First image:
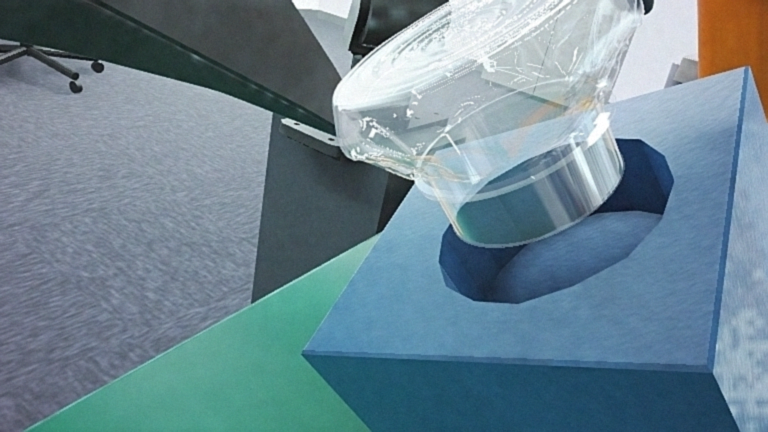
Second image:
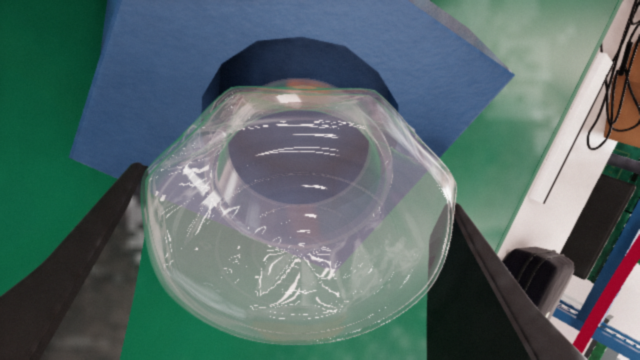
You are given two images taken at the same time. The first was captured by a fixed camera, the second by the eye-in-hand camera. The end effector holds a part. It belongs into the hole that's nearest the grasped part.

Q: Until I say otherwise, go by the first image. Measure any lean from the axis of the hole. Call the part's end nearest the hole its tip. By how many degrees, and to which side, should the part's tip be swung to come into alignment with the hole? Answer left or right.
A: 4 degrees, right
